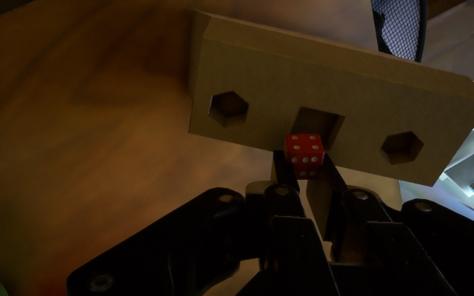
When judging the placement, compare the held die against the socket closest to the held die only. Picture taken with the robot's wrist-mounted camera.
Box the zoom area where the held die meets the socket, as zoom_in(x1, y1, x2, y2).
zoom_in(230, 40, 390, 200)
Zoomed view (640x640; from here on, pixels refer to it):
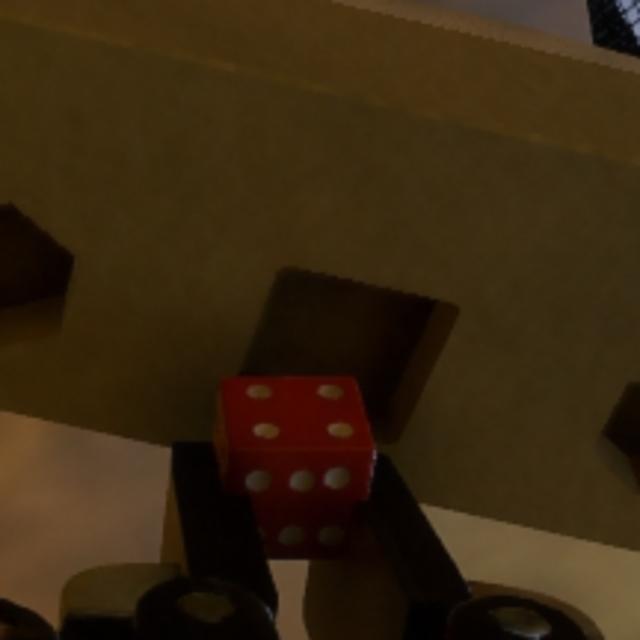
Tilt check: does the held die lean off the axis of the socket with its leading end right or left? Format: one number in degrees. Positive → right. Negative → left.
-6
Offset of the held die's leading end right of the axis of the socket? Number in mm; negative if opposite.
-7.1
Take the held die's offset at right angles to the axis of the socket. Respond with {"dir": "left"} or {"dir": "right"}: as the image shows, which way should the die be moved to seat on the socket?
{"dir": "right"}
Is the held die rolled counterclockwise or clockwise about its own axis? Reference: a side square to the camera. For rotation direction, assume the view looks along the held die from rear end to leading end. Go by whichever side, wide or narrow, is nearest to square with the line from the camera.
Clockwise
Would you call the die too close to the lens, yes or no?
No
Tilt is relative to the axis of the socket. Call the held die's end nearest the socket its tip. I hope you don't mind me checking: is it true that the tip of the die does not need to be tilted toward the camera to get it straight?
No
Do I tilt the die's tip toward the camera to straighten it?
Yes.
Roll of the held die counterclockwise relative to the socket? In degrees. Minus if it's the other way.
12
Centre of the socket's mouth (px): [340, 358]
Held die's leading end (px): [280, 429]
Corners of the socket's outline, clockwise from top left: [276, 262], [462, 305], [400, 447], [225, 408]
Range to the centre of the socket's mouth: 17.4 cm
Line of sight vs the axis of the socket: 34°
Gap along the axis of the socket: 8.1 mm
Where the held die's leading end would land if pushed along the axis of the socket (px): [277, 387]
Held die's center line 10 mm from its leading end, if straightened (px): [283, 486]
